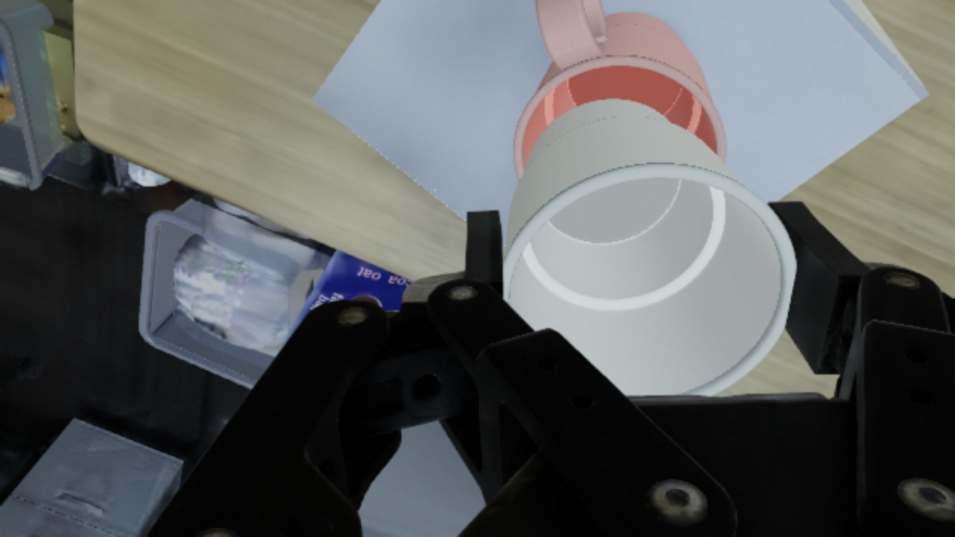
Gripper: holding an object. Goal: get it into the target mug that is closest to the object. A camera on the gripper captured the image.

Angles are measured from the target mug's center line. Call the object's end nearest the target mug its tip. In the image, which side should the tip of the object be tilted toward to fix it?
Right
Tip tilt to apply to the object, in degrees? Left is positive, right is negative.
-10°
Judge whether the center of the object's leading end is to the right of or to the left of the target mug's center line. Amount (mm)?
2.5 mm left
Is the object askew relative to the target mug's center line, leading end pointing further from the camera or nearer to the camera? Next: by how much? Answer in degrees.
6° further
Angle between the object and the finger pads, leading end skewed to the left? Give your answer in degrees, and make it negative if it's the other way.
-1
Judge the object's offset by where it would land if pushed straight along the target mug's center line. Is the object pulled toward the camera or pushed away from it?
pushed
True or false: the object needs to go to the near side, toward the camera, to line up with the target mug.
True
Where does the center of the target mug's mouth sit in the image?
[615, 159]
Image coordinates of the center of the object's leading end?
[605, 176]
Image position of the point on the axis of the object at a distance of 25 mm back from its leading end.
[617, 215]
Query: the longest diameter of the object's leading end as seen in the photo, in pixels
165
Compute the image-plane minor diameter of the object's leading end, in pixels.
146
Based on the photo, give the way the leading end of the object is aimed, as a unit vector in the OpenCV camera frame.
[0.03, -0.52, 0.86]
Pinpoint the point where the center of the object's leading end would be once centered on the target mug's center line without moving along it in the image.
[614, 174]
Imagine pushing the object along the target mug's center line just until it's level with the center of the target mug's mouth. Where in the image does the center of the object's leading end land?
[607, 161]
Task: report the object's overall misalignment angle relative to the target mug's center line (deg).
12
